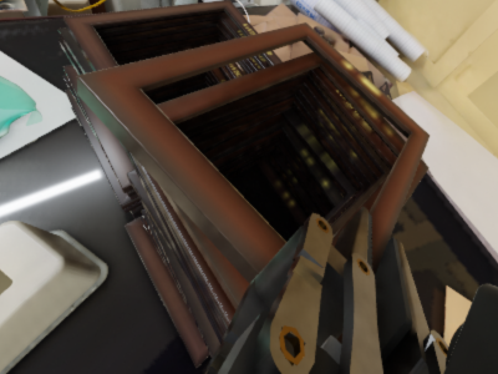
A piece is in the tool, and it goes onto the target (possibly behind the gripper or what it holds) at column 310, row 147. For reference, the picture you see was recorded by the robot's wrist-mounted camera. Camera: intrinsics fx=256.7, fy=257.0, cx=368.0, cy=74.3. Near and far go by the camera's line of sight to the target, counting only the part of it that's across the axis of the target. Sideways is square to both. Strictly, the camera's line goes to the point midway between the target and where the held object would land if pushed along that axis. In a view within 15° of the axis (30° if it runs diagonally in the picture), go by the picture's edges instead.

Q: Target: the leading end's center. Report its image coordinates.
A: [307, 127]
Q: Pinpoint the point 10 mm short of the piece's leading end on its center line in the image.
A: [313, 119]
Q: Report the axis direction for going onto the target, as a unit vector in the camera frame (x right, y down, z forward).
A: [-0.47, 0.62, 0.63]
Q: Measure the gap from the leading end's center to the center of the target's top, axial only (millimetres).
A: 23.2
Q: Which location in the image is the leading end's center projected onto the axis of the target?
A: [320, 134]
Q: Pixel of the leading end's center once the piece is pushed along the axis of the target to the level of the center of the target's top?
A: [298, 141]
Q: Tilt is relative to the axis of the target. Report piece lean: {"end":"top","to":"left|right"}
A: {"end":"top","to":"right"}
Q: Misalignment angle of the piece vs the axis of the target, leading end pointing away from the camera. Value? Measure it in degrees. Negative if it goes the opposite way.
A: -8.1
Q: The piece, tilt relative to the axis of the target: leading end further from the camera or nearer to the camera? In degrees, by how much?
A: 8.1 degrees nearer
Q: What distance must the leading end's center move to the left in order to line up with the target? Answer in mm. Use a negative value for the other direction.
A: -11.5
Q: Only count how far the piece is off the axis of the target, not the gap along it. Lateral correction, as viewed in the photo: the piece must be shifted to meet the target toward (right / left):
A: Right
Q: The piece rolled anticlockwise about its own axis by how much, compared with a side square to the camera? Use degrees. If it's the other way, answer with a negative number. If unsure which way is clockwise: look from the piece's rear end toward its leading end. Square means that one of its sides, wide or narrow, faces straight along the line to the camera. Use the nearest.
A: -11.7
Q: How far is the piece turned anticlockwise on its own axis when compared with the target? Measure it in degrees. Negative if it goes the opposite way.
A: 7.8
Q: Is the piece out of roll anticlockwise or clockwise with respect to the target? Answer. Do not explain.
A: Anticlockwise
